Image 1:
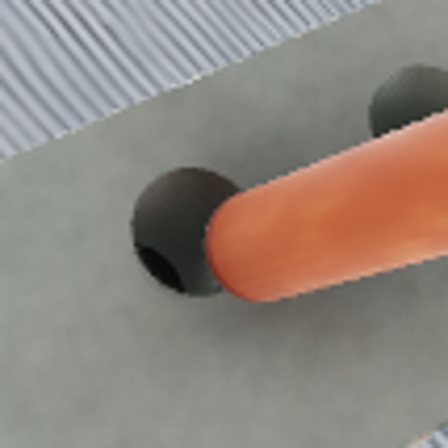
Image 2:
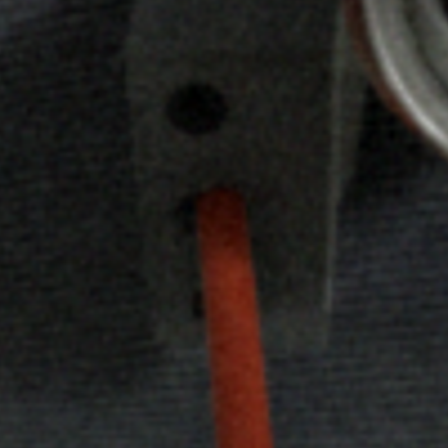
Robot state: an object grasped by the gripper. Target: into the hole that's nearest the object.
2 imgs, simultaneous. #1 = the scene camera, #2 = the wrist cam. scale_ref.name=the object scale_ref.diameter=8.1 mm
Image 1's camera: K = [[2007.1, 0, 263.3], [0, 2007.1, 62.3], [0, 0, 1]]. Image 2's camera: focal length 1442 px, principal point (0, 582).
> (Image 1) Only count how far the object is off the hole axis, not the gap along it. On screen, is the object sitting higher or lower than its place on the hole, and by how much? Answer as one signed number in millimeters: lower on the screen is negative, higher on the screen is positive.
-1.1 mm

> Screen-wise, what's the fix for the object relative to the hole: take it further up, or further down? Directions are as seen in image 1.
Take it further up on the screen.

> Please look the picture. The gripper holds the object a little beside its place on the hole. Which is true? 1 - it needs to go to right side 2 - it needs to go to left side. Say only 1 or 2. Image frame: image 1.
2

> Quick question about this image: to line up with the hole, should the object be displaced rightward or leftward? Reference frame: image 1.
It should be displaced leftward.

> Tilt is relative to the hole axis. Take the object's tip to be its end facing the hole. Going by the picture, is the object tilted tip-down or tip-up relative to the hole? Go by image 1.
tip-up

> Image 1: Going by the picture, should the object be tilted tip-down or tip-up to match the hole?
tip-down

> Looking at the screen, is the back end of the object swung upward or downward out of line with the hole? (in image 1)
downward

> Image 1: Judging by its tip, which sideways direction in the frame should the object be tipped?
Right

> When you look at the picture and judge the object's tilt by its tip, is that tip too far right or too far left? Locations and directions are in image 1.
The tip is too far left.

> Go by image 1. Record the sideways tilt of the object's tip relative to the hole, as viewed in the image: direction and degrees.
Left, 5°
